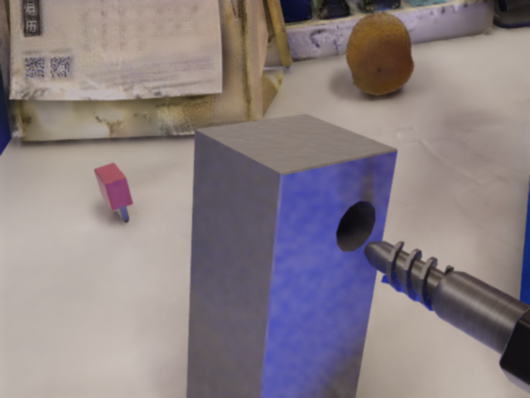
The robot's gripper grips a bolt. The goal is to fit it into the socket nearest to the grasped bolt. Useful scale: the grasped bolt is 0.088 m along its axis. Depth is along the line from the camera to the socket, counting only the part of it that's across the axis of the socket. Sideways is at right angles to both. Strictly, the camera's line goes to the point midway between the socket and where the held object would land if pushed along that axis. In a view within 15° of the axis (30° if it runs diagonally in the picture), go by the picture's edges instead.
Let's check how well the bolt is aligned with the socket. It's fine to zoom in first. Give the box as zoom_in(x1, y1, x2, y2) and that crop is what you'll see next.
zoom_in(320, 120, 530, 330)
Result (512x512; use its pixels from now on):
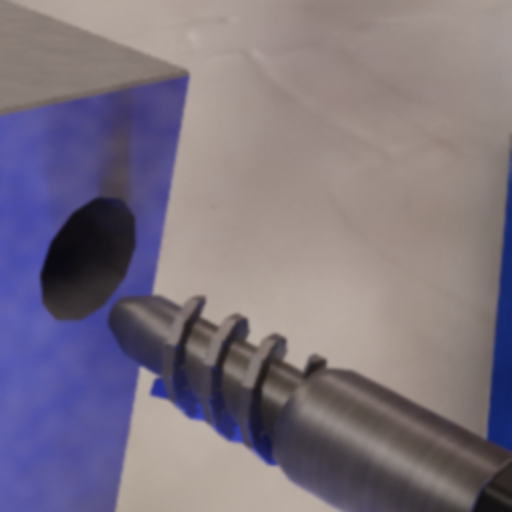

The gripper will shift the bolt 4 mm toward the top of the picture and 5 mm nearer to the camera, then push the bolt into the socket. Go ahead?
Yes. It's already straight, so go ahead.

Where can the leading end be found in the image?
[118, 312]

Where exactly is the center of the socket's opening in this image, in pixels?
[89, 259]

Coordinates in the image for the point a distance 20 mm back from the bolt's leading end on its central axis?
[261, 392]

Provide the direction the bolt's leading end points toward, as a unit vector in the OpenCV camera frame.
[-0.63, -0.36, 0.69]

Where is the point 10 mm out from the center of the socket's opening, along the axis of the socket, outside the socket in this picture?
[155, 295]

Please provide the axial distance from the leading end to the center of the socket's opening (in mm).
3

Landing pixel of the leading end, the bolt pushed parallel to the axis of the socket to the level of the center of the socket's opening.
[98, 301]
